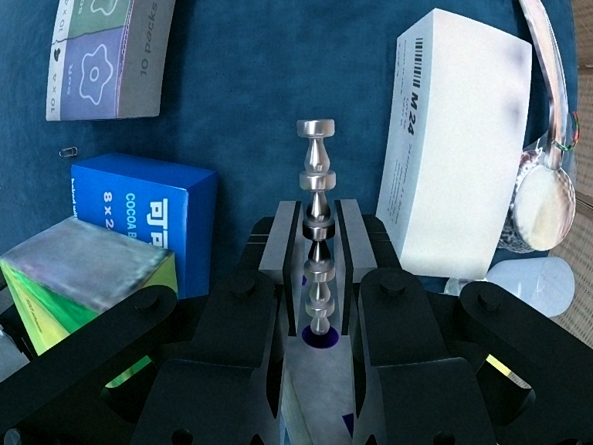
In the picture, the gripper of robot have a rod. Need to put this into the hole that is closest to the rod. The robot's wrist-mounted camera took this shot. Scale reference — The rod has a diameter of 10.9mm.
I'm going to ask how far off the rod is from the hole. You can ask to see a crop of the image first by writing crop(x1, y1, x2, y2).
crop(260, 190, 420, 350)
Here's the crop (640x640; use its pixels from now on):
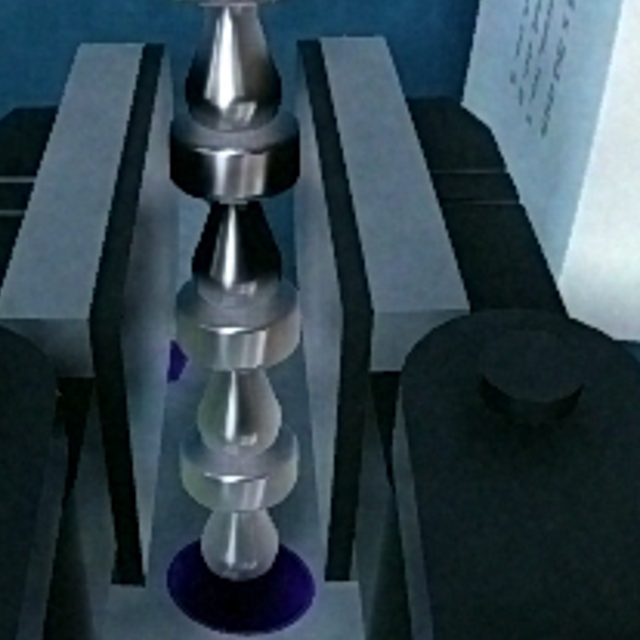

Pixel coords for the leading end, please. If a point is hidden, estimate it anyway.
(239, 562)

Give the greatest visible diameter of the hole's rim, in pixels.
137 px

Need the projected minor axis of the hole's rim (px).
93 px

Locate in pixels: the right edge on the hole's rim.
(309, 591)

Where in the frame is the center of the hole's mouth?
(241, 582)

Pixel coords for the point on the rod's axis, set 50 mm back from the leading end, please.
(233, 88)

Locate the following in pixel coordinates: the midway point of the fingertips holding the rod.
(234, 190)

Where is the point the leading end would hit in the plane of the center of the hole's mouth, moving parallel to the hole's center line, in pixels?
(237, 578)

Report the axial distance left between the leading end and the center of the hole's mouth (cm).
0.23 cm

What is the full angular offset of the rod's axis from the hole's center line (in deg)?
6.4°
